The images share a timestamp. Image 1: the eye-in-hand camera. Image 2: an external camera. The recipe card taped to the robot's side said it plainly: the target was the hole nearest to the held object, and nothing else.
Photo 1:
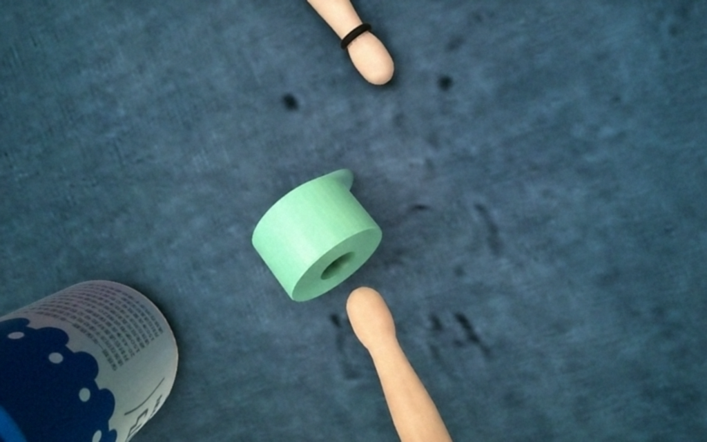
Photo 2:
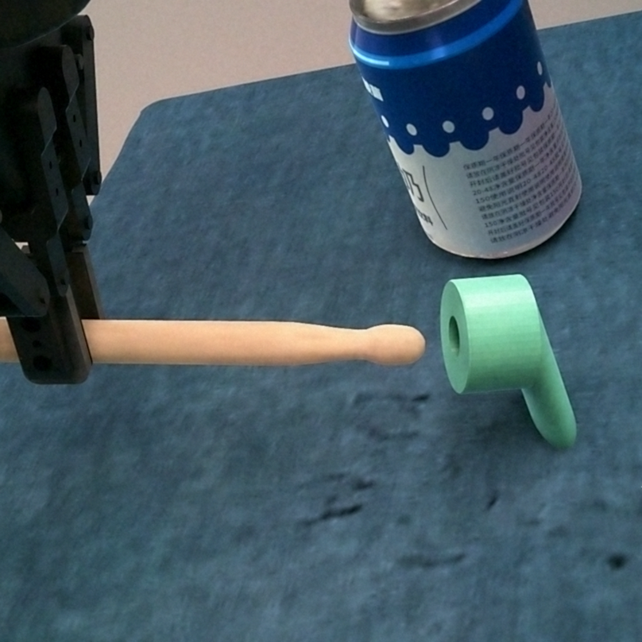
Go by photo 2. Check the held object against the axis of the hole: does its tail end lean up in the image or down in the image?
up

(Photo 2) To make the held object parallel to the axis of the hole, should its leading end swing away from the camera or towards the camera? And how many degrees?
away, 15 degrees

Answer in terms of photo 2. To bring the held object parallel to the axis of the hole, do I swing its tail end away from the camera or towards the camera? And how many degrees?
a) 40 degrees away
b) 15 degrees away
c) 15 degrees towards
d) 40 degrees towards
c

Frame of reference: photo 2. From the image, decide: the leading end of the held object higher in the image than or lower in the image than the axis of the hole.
lower

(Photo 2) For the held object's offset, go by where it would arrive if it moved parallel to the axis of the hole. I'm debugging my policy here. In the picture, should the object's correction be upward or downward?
Upward

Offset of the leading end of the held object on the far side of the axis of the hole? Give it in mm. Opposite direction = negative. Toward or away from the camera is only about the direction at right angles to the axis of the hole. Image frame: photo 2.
2.0

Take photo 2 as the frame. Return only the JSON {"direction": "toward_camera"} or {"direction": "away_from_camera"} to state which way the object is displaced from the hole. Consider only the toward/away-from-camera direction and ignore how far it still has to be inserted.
{"direction": "away_from_camera"}
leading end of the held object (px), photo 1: [357, 289]
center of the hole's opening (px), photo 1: [338, 265]
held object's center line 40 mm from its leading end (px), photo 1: [410, 404]
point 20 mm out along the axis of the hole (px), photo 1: [374, 313]
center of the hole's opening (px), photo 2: [454, 337]
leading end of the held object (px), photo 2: [424, 345]
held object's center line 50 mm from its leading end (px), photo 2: [272, 343]
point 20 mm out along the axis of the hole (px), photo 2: [393, 342]
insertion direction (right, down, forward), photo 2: [0.99, -0.08, 0.14]
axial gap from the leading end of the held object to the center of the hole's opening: 9.5 mm
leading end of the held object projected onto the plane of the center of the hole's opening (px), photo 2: [453, 343]
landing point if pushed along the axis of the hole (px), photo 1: [340, 267]

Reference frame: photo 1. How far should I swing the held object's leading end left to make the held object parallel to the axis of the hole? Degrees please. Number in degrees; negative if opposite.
13

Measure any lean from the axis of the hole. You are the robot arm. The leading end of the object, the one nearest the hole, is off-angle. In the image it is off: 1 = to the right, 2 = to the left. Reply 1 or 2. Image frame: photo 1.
1
